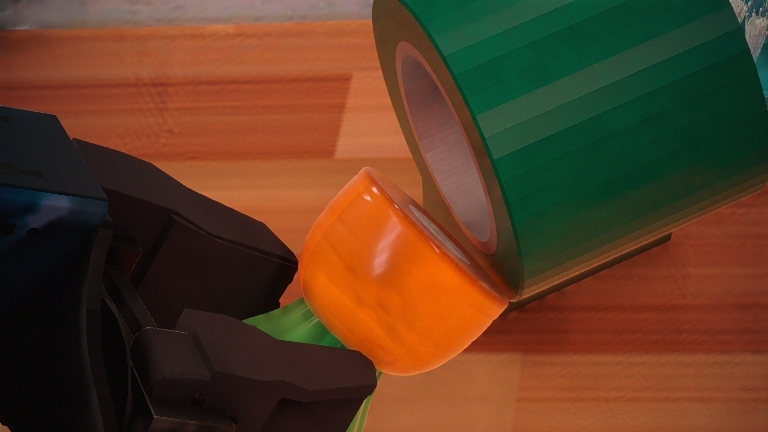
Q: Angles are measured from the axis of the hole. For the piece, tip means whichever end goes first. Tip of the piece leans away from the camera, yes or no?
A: No
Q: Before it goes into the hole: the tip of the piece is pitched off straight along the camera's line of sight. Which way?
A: Toward the lens
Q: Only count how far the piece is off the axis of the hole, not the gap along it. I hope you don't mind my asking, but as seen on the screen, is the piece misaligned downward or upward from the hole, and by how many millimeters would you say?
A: Downward, 14.1 mm
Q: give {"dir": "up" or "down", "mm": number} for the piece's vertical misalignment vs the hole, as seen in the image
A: {"dir": "down", "mm": 14.1}
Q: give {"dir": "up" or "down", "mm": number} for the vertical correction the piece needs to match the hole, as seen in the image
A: {"dir": "up", "mm": 14.1}
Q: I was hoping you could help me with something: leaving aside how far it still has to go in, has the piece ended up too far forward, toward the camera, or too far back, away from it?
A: forward
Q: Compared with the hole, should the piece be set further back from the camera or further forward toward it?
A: Further back
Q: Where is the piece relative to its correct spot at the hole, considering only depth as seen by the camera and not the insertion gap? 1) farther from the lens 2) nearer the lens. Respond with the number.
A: 2
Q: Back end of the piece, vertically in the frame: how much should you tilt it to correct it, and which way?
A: 22°, up
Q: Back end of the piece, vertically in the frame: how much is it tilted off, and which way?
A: 22°, down
